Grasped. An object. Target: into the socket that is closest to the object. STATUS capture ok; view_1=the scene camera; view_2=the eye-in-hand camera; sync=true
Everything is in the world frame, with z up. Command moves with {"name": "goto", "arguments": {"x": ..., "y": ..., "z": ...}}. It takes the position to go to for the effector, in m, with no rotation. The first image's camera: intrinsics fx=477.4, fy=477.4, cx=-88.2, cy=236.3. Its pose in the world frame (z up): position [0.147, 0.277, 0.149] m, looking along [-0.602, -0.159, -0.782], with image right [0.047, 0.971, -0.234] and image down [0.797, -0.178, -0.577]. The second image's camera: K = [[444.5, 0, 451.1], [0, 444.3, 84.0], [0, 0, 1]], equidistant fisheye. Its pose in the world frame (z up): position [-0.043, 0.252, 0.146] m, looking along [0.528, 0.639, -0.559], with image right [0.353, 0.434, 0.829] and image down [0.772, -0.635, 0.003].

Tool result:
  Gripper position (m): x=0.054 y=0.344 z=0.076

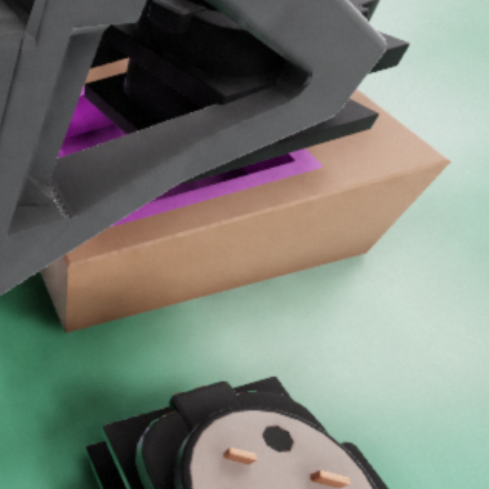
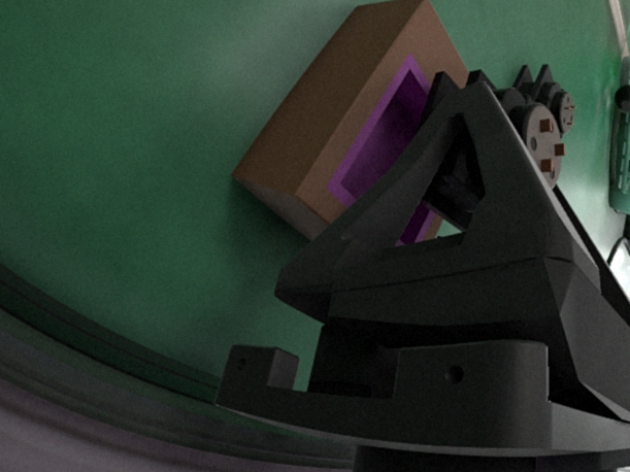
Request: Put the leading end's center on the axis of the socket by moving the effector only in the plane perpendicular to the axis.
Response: {"name": "goto", "arguments": {"x": 0.048, "y": 0.334, "z": 0.076}}
